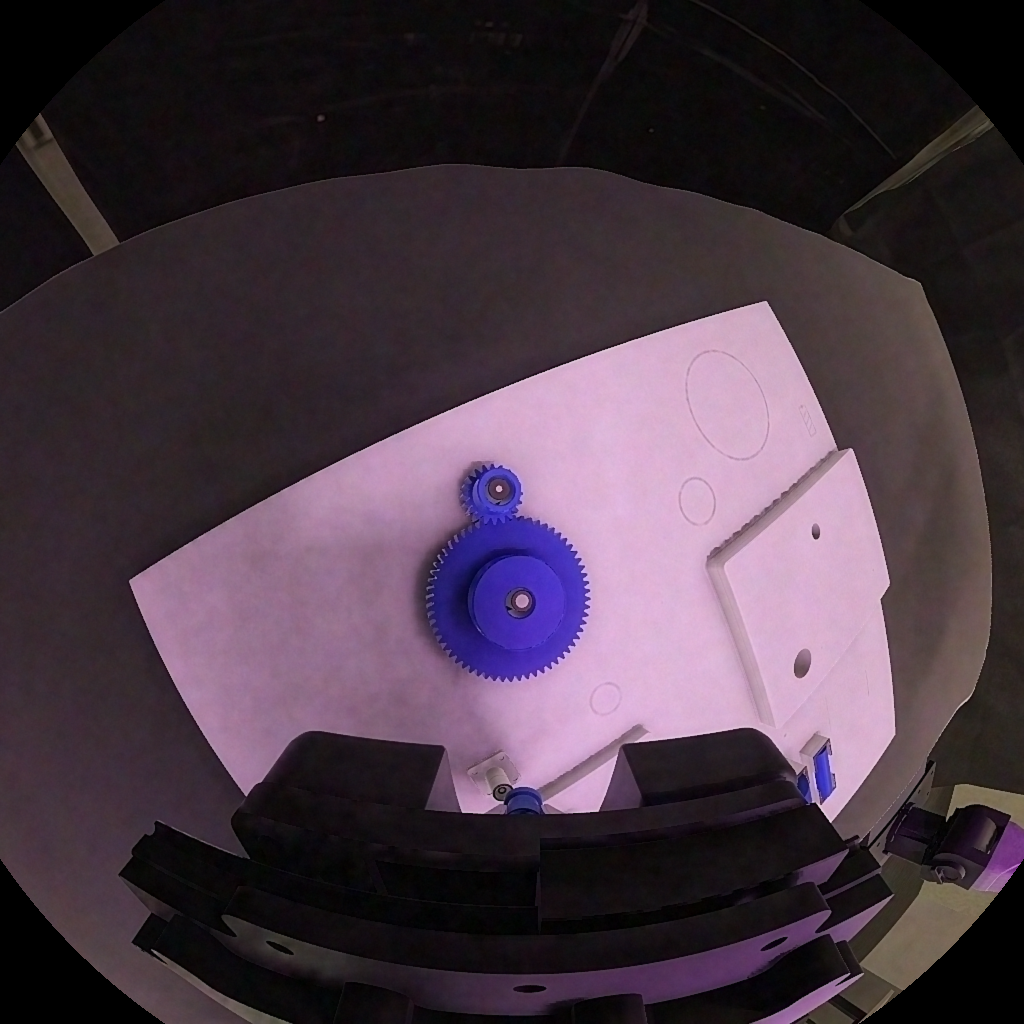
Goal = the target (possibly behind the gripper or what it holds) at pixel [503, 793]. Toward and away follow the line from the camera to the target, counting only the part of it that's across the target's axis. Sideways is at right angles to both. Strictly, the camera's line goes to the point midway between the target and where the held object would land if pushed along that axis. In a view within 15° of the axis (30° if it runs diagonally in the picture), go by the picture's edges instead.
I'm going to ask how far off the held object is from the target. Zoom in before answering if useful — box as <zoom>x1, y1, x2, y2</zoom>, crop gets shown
<zoom>470, 750, 570, 850</zoom>
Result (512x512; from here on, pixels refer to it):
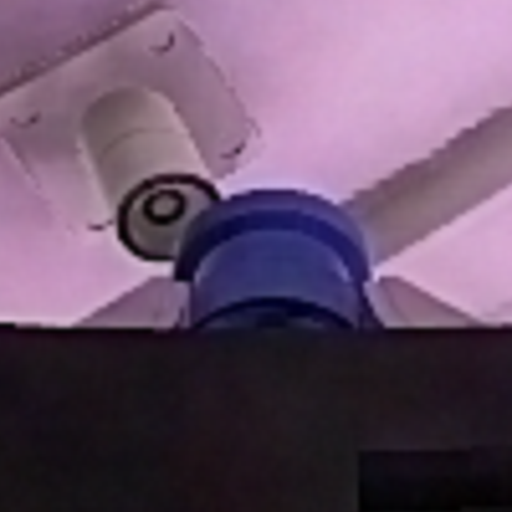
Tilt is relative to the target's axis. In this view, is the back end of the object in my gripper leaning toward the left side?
Yes
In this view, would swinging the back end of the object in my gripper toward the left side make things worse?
Yes
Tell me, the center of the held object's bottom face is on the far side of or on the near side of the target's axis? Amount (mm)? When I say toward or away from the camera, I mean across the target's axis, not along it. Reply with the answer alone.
5.5 mm to the far side
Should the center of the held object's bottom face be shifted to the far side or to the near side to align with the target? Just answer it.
near side
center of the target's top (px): (171, 221)
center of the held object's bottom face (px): (271, 262)
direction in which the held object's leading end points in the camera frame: [0.02, 0.09, 1.00]
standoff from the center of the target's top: 3.0 mm
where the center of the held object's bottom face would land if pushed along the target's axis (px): (260, 243)
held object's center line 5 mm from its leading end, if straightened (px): (290, 296)
